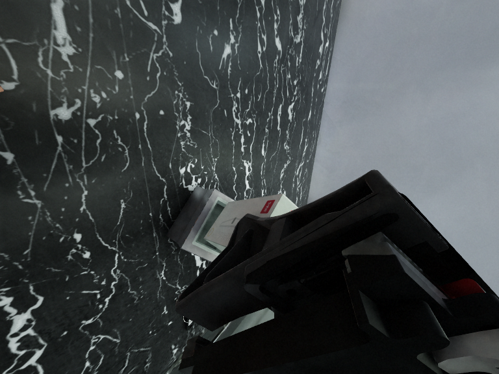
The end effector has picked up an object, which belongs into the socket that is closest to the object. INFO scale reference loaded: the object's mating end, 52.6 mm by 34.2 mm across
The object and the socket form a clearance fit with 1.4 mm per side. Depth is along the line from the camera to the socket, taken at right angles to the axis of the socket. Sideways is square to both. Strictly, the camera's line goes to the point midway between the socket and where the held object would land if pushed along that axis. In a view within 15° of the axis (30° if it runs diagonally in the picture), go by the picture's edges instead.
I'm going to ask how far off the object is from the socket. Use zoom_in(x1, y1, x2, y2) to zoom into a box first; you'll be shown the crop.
zoom_in(190, 170, 290, 270)
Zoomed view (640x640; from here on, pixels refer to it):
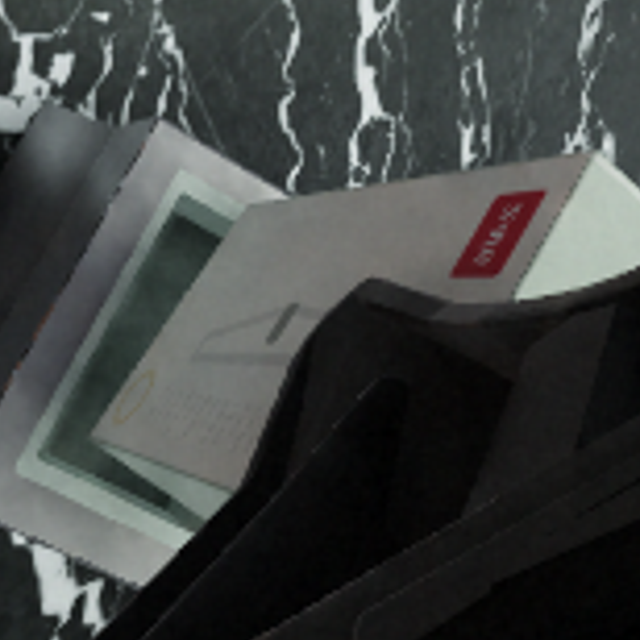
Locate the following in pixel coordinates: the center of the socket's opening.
(193, 364)
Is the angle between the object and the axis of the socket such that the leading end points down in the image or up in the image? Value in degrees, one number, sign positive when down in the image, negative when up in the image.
3
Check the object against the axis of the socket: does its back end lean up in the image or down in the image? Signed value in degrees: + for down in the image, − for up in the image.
-3
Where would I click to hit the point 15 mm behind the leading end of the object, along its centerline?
(270, 371)
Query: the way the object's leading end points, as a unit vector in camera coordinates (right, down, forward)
[-0.47, 0.12, 0.88]
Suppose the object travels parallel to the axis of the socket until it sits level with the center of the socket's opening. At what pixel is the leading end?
(229, 363)
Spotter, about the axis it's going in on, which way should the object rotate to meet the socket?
Counterclockwise
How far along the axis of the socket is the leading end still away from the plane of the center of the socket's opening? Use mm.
Unclear from this far: probably 2 to 28 mm. A closer look would help.
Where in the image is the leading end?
(239, 366)
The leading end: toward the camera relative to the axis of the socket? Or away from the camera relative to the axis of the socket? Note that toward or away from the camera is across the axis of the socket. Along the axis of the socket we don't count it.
Away
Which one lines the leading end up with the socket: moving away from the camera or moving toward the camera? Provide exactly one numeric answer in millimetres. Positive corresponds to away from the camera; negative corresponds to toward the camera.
-6.9
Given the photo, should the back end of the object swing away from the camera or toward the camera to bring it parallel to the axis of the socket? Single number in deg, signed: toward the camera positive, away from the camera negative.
2
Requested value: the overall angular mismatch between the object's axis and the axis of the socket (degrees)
3°
